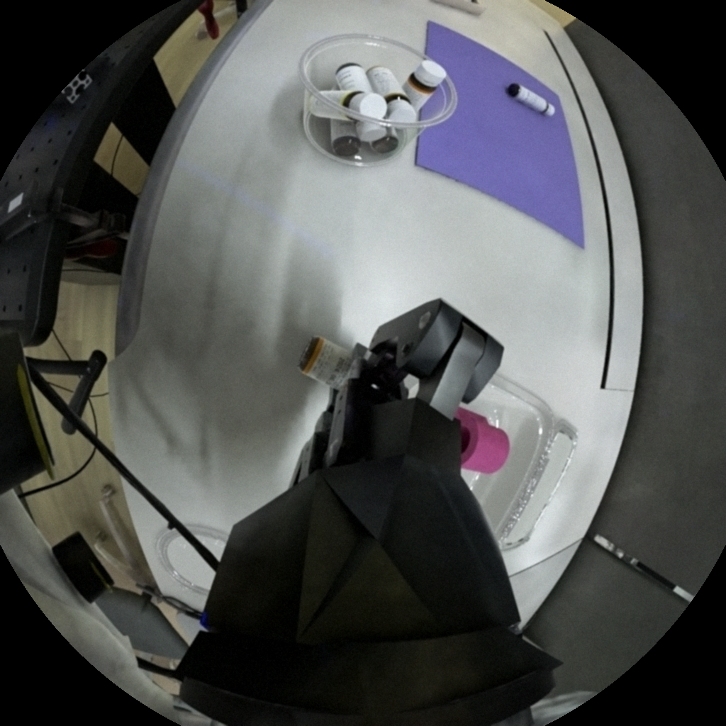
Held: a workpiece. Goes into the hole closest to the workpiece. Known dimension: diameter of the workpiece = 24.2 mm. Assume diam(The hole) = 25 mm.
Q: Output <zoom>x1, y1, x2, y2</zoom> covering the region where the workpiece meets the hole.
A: <zoom>210, 270, 520, 580</zoom>
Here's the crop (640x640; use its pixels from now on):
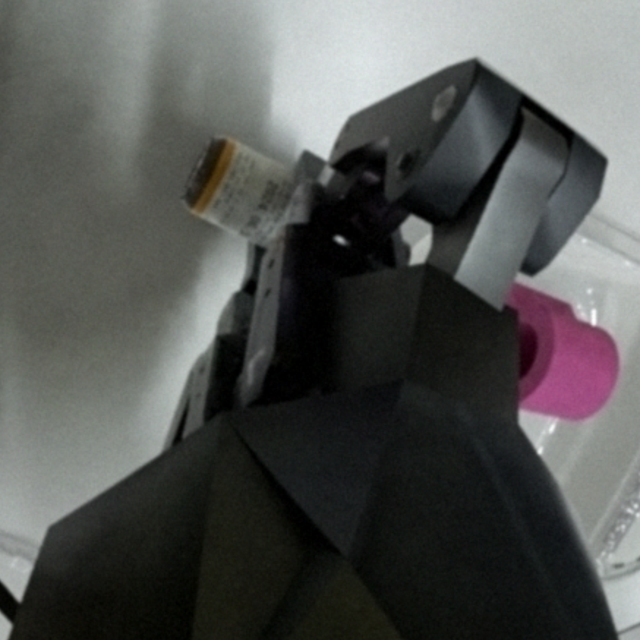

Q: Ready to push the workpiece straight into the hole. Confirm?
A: No. Tilt the workpiece's back end 5° toward the bottom of the picture, pivoting on its leading end. Shift the workpiece 15 mm toward the bottom of the picture and 11 mm away from the viewer. Then push it straight in.
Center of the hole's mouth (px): x=515, y=352
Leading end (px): x=394, y=266
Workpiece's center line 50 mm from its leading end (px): x=256, y=198
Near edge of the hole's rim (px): x=534, y=360
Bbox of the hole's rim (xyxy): [494, 322, 537, 383]
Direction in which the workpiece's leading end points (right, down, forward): [0.85, 0.44, 0.27]

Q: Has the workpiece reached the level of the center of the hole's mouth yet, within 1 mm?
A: No
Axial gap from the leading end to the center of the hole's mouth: 69 mm
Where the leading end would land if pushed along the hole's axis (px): x=545, y=323
